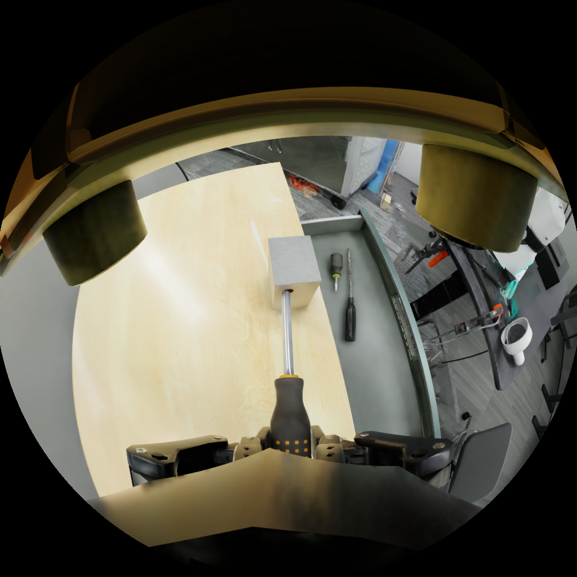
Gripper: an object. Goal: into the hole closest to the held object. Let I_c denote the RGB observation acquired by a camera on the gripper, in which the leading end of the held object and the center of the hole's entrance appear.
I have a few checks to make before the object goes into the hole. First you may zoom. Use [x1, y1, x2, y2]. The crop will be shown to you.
[220, 250, 320, 350]
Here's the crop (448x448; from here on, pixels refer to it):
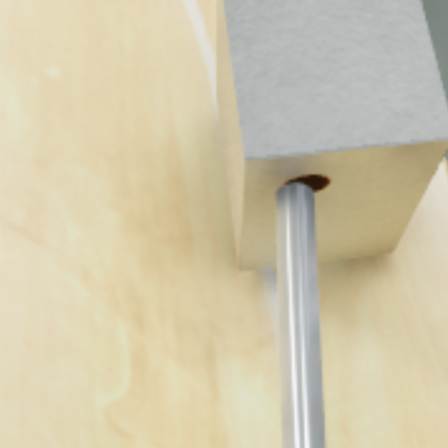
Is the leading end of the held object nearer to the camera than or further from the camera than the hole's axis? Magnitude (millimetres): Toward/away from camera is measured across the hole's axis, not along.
nearer, 3.5 mm
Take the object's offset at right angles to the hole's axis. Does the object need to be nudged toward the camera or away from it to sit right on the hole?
Away from it
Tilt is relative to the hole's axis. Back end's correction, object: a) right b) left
a
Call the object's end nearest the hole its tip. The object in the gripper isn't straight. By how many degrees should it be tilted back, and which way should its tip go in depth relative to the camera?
10°, tip toward the camera
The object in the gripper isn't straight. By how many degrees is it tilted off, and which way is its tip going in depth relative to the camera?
10°, tip away from the camera
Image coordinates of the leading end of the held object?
x=294, y=191
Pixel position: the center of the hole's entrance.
x=306, y=184
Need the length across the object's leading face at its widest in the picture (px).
38 px
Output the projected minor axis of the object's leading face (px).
21 px
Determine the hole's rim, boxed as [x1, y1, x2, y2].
[282, 174, 329, 194]
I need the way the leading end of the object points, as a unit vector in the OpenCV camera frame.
[-0.03, -0.84, 0.54]
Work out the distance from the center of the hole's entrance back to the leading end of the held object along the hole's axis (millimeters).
2.4 mm
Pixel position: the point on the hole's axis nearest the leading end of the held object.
x=307, y=195
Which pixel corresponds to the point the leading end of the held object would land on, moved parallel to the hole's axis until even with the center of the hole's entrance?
x=292, y=180
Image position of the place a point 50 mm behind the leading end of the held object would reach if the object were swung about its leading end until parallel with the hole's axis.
x=334, y=436
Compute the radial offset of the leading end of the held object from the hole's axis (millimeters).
4.3 mm
